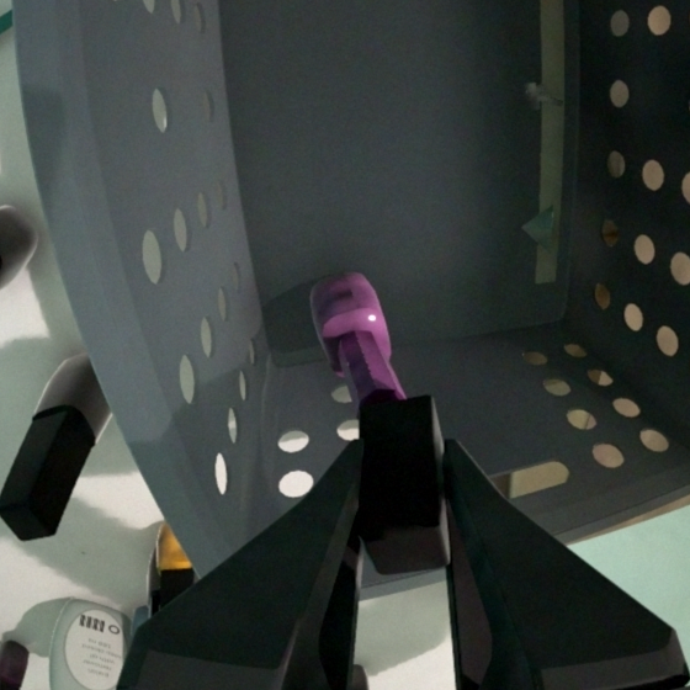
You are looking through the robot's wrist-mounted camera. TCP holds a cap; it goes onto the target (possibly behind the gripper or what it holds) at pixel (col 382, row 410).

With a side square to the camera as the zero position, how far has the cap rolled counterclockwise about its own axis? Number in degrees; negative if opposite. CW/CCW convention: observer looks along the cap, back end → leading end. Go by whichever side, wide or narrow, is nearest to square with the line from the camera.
11

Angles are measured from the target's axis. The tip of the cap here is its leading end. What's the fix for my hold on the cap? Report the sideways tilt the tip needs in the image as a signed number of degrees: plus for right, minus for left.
-14°

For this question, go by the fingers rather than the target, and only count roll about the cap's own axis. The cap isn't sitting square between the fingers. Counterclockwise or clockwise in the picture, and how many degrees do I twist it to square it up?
Clockwise, 12°
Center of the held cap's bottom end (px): (402,429)
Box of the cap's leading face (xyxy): [357, 393, 444, 460]
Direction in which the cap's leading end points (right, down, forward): [-0.02, -0.56, 0.83]
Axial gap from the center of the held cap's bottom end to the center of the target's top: 10.2 mm
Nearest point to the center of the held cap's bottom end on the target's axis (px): (390,431)
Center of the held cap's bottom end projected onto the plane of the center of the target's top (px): (393,407)
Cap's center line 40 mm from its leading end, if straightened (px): (451,544)
